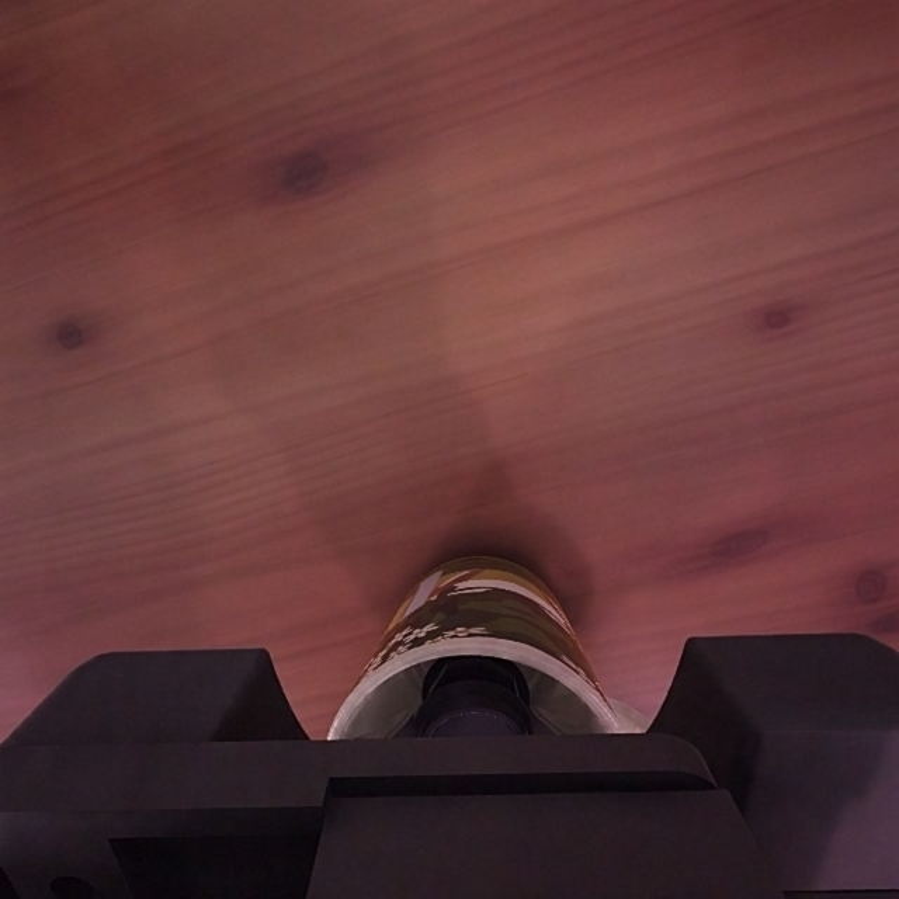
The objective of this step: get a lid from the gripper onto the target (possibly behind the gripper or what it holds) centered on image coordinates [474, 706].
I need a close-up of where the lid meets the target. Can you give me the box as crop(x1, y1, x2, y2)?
crop(340, 620, 580, 860)
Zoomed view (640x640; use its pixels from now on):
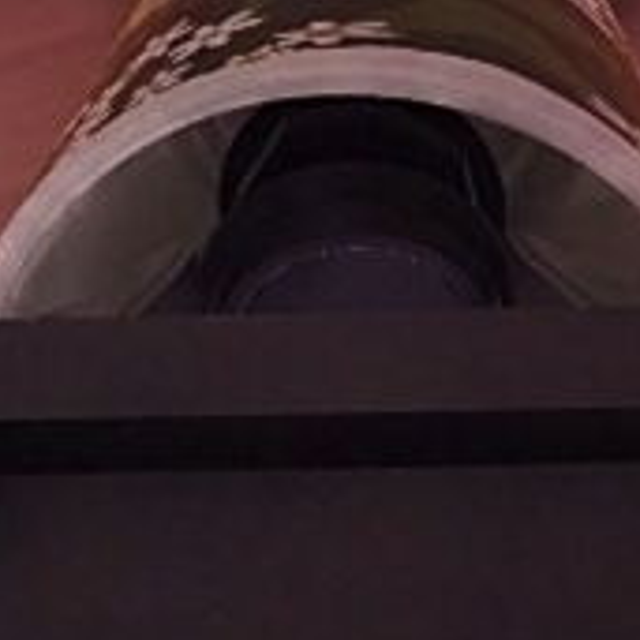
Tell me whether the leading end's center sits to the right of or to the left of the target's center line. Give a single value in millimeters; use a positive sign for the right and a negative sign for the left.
-0.2
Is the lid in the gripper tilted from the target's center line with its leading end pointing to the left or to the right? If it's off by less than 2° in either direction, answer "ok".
left
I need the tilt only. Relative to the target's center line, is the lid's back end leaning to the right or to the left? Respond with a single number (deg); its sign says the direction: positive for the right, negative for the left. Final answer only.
+5
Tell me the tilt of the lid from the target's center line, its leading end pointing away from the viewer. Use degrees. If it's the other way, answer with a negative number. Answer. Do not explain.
-9
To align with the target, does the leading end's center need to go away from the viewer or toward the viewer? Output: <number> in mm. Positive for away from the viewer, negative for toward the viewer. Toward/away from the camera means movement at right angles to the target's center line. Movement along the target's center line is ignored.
-1.0
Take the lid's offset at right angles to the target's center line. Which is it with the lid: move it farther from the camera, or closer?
Move it closer to the camera, 1.0 mm.
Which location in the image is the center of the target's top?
(358, 230)
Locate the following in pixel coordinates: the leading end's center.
(353, 292)
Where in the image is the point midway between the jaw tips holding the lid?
(344, 270)
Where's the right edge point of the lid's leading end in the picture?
(513, 297)
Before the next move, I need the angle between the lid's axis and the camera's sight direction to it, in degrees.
47°
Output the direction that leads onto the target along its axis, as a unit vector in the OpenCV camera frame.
[0.09, -0.12, 0.99]
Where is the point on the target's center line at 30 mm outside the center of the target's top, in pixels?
(348, 436)
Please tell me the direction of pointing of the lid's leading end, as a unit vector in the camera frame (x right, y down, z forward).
[0.01, -0.27, 0.96]
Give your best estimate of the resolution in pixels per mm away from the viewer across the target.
7.7
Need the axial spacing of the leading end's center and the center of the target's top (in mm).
9.1 mm
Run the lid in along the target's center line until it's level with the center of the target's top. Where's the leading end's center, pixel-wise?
(356, 238)
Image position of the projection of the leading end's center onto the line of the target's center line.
(355, 284)
